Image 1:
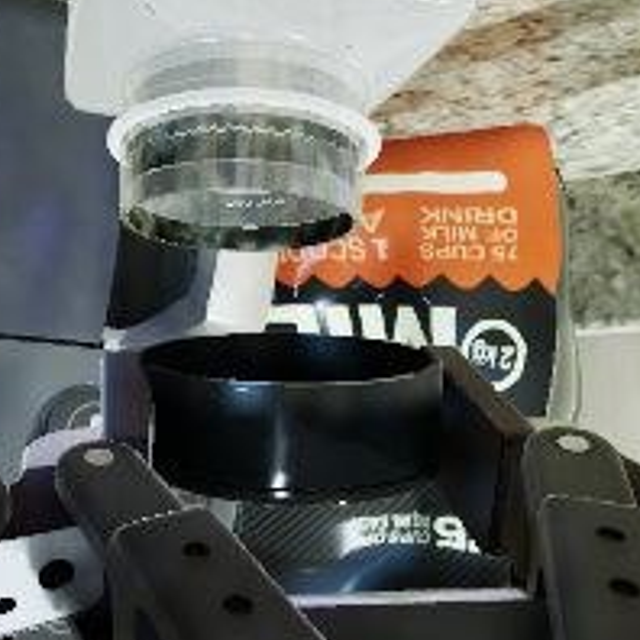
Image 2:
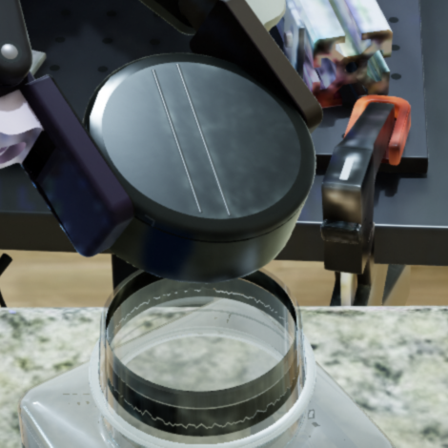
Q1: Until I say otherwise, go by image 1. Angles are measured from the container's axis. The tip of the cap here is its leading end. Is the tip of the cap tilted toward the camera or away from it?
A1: toward

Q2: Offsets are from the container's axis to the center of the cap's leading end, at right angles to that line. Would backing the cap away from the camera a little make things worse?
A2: No

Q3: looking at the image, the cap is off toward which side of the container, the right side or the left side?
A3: the right side

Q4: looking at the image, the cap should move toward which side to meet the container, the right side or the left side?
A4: the left side
